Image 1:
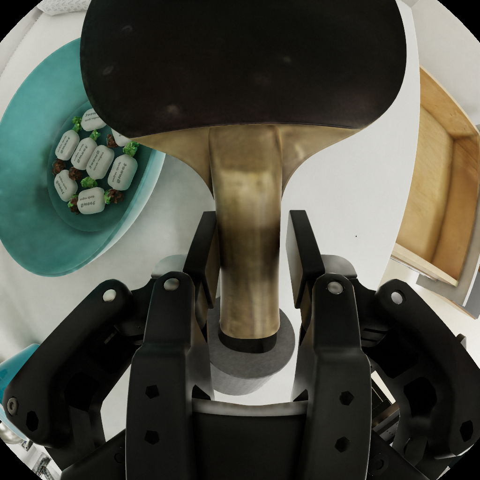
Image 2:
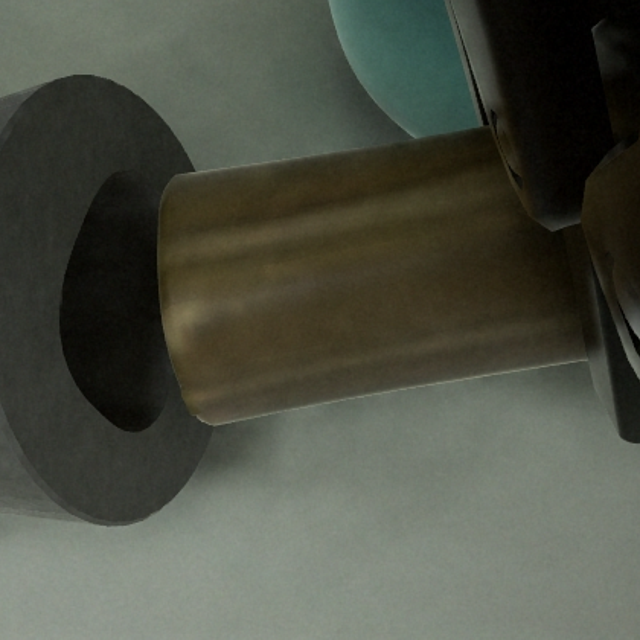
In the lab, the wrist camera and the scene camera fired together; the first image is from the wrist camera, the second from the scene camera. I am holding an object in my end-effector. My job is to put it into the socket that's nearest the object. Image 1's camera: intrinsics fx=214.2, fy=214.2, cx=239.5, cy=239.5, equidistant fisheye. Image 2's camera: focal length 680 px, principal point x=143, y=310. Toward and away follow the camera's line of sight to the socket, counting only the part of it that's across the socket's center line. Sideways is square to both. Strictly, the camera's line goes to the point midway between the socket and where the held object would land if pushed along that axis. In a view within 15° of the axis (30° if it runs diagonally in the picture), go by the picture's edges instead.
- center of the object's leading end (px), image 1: x=250, y=323
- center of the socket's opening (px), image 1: x=248, y=330
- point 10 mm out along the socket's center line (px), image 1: x=252, y=322
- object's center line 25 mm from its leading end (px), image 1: x=249, y=288
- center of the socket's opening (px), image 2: x=136, y=298
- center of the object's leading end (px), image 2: x=181, y=299
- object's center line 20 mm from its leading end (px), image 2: x=332, y=272
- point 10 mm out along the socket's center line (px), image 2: x=201, y=291
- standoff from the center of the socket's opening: 6.1 mm
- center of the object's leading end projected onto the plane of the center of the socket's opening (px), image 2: x=143, y=303
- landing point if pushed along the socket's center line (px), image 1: x=247, y=328
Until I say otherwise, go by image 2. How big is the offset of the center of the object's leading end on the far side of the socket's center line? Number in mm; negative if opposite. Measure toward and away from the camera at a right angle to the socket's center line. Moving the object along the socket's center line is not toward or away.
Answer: +1.6
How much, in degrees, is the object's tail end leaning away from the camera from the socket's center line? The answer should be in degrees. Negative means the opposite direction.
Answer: +18
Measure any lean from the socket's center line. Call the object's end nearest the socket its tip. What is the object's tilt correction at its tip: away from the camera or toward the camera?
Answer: The tip needs 18° away from the camera.
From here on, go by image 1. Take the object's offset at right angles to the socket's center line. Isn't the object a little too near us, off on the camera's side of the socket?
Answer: No
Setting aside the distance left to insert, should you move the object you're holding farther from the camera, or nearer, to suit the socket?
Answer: Nearer
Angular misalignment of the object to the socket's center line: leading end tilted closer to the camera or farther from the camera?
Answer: closer
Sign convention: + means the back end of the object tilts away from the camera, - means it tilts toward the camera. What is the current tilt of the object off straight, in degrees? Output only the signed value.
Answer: +5
